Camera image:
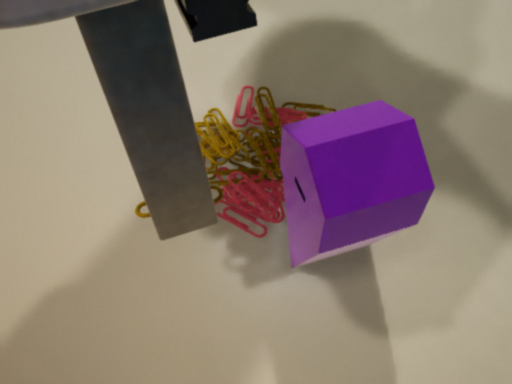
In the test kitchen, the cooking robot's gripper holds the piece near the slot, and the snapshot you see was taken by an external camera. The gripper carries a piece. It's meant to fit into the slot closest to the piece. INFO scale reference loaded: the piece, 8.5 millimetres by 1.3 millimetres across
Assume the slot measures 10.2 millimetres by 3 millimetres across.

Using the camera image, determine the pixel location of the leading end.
(222, 191)
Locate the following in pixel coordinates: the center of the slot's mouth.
(299, 189)
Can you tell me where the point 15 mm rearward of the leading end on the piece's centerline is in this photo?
(179, 202)
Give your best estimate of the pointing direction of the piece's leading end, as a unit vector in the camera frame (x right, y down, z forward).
[0.95, -0.24, 0.18]
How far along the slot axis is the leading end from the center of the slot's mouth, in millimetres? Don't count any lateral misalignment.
25.0 mm
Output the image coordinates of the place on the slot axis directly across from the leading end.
(228, 209)
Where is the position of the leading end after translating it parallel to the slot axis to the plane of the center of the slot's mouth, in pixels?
(293, 172)
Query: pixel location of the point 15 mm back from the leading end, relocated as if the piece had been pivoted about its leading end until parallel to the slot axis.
(179, 203)
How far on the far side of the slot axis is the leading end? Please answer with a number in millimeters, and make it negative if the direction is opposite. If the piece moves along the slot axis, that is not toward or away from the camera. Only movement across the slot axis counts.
+2.7
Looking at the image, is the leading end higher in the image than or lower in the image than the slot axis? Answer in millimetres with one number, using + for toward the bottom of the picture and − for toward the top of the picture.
-6.2
